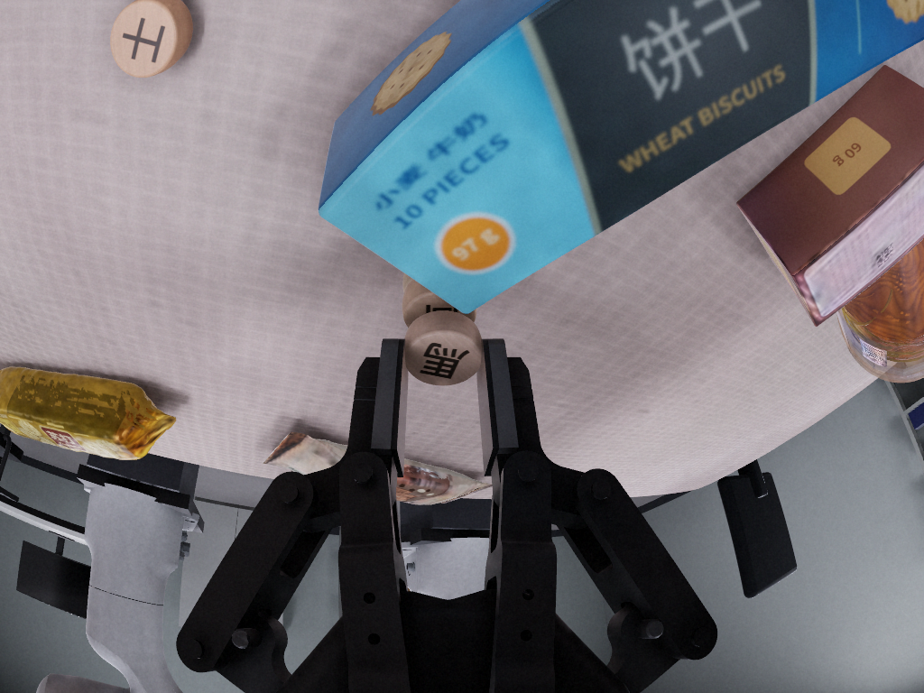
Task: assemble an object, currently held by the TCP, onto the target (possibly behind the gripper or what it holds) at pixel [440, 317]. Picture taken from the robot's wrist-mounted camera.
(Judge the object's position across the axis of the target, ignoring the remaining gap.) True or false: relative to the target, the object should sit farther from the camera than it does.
False
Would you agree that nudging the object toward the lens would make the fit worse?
No
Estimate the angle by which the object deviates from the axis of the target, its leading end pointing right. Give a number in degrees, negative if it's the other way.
1.6
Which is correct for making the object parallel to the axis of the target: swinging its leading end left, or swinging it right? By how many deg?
left, 1.6°
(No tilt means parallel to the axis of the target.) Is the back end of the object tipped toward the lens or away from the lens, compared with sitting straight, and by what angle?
Toward the lens, 9.3°
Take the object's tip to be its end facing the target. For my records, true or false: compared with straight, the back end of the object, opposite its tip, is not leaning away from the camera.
True
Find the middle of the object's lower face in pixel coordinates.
[442, 338]
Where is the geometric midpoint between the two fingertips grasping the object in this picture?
[442, 373]
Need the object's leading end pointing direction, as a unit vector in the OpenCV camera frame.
[-0.05, -0.69, 0.72]
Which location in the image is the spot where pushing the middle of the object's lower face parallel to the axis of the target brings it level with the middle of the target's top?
[442, 322]
